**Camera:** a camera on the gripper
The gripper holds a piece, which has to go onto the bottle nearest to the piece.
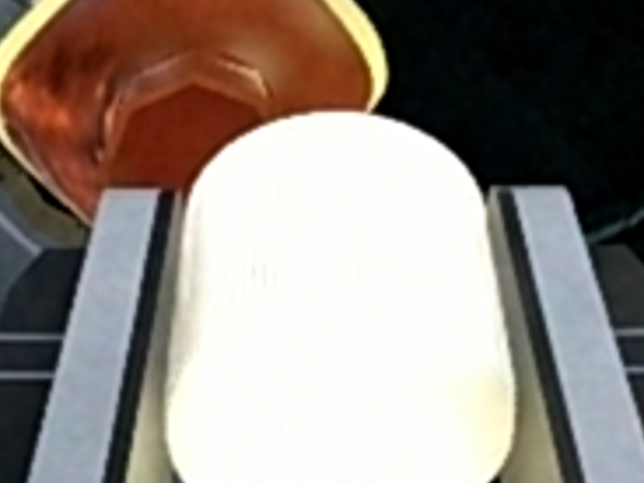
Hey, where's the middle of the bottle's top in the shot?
(195, 170)
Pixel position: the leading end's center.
(337, 232)
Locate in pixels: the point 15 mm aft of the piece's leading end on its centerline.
(340, 343)
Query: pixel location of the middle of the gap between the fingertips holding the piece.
(335, 311)
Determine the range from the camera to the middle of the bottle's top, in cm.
15.8 cm
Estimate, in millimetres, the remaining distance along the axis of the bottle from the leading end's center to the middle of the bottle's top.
Can't tell exactly from nearly end-on: roughly 27 to 44 mm. A side view would settle it.
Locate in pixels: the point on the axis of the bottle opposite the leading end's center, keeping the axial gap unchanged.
(195, 239)
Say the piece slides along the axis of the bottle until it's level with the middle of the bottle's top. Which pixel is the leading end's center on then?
(311, 165)
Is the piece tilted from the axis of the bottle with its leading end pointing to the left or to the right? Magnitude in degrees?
right, 5°
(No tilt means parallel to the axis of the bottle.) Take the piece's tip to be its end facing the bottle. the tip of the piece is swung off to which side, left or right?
right
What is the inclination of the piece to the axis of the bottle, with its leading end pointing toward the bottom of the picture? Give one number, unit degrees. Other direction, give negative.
-25
